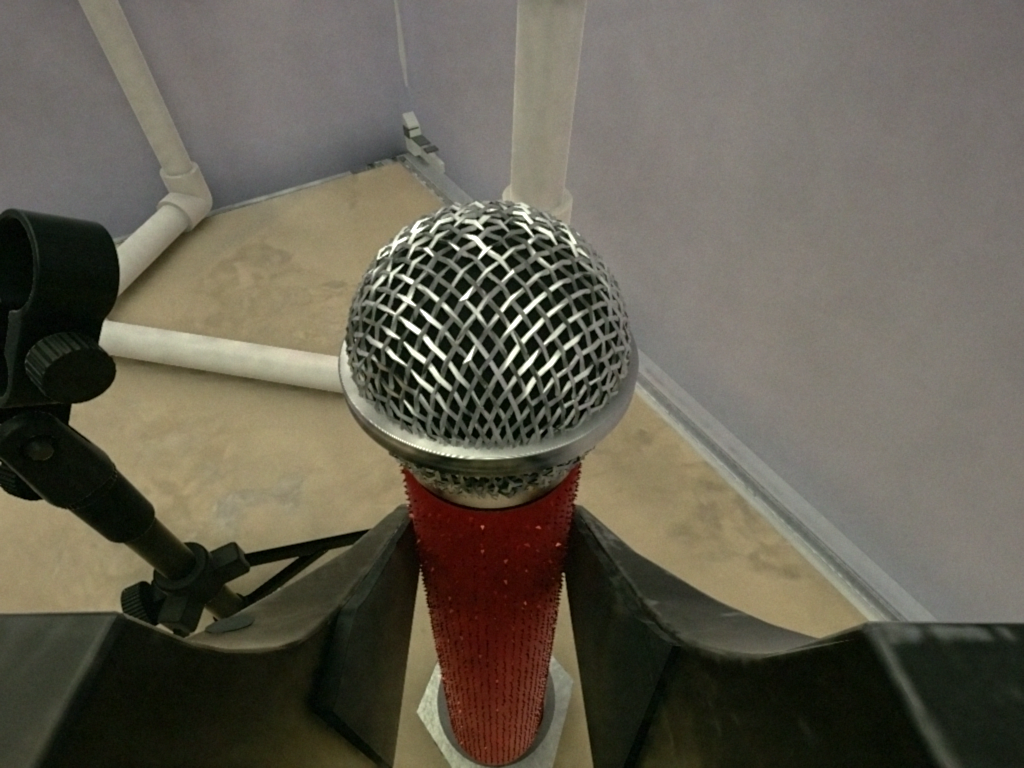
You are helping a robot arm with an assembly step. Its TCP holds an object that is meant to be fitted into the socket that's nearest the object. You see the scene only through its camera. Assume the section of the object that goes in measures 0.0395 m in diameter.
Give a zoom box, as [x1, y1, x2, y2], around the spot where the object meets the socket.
[350, 508, 610, 768]
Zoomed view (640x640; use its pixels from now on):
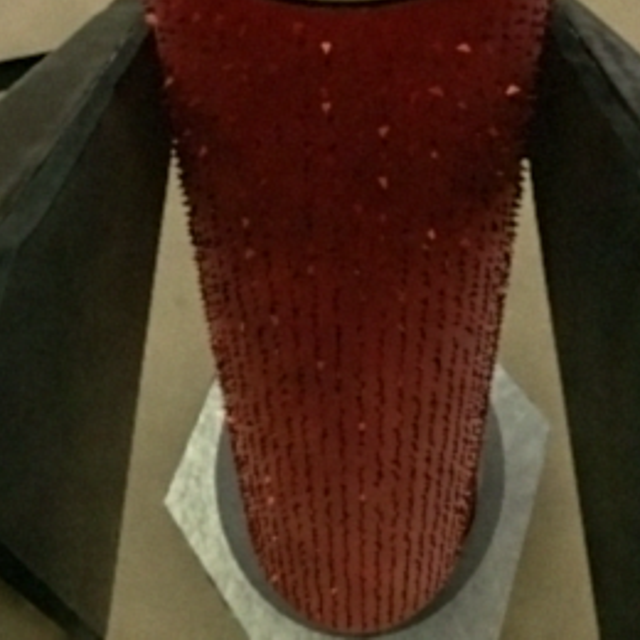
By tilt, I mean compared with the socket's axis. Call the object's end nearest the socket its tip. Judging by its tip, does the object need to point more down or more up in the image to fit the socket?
up
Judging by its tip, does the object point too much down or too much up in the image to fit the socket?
down
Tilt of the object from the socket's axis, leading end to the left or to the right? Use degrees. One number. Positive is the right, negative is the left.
0
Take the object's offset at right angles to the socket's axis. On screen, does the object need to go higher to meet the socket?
Yes
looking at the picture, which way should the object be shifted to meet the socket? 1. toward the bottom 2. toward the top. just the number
2
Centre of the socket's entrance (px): (360, 463)
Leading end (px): (358, 507)
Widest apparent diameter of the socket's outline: 276 px
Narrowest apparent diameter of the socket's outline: 243 px
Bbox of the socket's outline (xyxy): [238, 333, 481, 609]
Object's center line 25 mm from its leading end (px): (357, 459)
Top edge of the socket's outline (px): (362, 333)
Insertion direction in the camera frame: [-0.01, 0.65, 0.76]
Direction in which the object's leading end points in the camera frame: [-0.02, 0.73, 0.69]
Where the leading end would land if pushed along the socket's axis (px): (358, 511)
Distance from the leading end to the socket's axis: 7.6 mm
